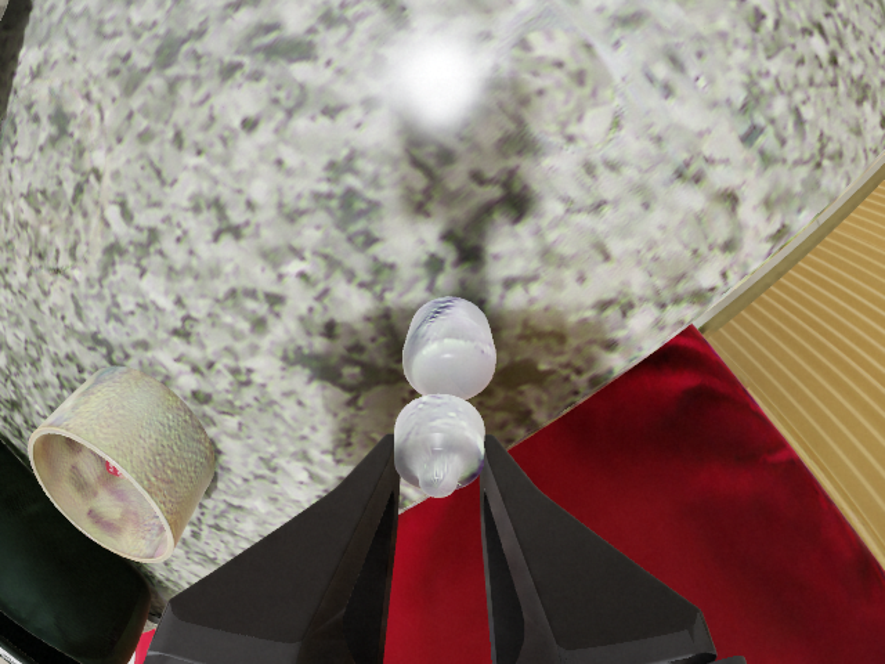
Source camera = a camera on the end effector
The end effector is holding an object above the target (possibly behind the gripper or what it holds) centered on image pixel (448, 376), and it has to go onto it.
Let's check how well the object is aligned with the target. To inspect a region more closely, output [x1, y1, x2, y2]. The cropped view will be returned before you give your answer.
[330, 310, 540, 520]
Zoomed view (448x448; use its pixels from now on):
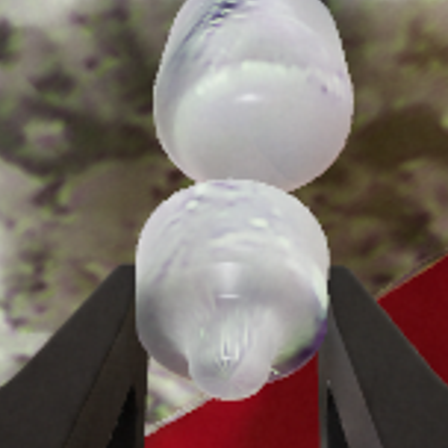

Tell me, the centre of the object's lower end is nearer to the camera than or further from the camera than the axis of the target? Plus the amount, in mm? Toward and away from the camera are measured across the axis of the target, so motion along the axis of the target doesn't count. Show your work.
Leading end at [233, 251], target at [252, 142]
Gap along the axis ≈ 21.9 mm
Pushed straight on, it lands at [237, 153]
Its miss has a component of 11.5 px further from the camera
Scale that way ≈ 6.05 px/mm
Offset = 11.5 / 6.05 = 1.9 mm
So: 1.9 mm further

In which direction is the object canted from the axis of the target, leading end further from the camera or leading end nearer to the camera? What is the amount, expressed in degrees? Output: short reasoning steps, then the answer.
If it were straight, the object would be seen about 38° from end-on
It's seen about 41° from end-on
Its tail end leans 41 - 38 = 3° further from the camera, so its leading end points nearer to the camera
So: 3° nearer

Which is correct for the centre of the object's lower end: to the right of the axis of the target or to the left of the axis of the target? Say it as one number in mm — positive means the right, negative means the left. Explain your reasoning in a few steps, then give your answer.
Leading end at [233, 251], target at [252, 142]
Gap along the axis ≈ 21.9 mm
Pushed straight on, it lands at [237, 153]
Its miss has a component of 14.4 px to the left
Scale that way ≈ 7.18 px/mm
Offset = 14.4 / 7.18 = 2.0 mm
So: -2.0

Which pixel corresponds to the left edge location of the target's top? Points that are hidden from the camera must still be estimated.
[190, 140]

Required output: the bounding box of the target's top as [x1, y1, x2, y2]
[191, 89, 313, 192]

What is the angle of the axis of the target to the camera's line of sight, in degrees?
32

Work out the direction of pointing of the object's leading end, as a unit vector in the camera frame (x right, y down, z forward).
[0.01, -0.48, 0.88]

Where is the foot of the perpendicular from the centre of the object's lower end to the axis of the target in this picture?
[250, 239]
